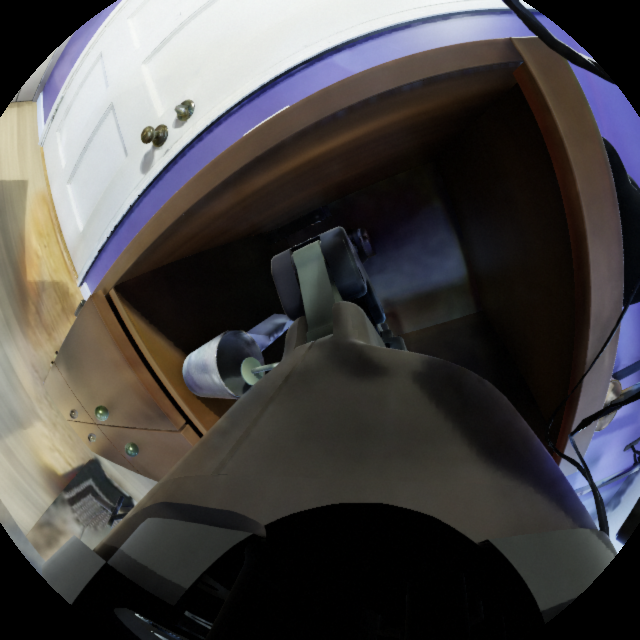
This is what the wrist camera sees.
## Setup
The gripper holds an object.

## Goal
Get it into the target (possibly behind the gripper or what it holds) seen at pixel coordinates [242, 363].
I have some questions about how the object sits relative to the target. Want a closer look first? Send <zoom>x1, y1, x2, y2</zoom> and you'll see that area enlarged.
<zoom>180, 290, 350, 460</zoom>
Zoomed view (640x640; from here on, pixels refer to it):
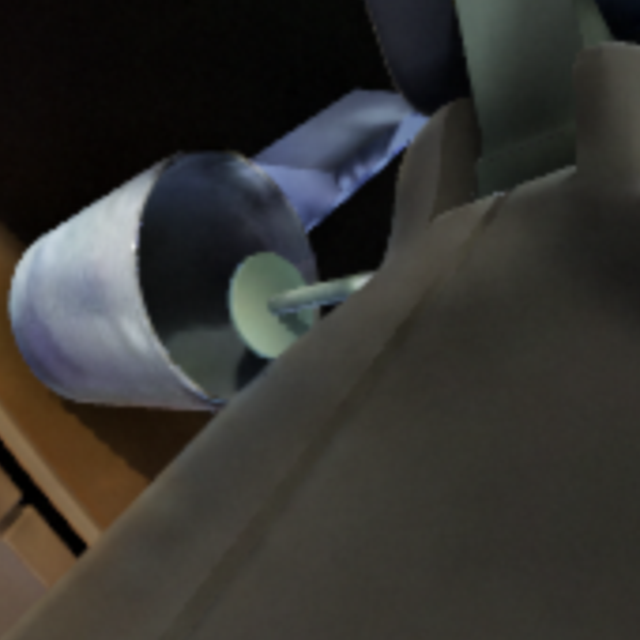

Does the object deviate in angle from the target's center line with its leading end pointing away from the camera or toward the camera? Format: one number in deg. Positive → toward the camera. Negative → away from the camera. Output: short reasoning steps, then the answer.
If it were straight, the object would be seen about 48° from end-on
It's seen about 42° from end-on
Its rear end leans 48 - 42 = 6° toward the camera, so its leading end points away from the camera
Answer: -6
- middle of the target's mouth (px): x=235, y=276
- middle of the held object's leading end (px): x=268, y=306
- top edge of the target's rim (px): x=205, y=152
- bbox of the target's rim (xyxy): [138, 153, 317, 401]
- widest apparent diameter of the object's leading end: 106 px
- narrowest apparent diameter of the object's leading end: 78 px
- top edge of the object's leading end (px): x=255, y=254
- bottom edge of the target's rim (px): x=268, y=399
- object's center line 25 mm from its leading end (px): x=341, y=290
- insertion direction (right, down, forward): [-0.87, 0.28, 0.41]
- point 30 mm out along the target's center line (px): x=325, y=251
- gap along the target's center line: 9.8 mm
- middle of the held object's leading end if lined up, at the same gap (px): x=263, y=268
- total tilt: 6 degrees
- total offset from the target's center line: 9.3 mm
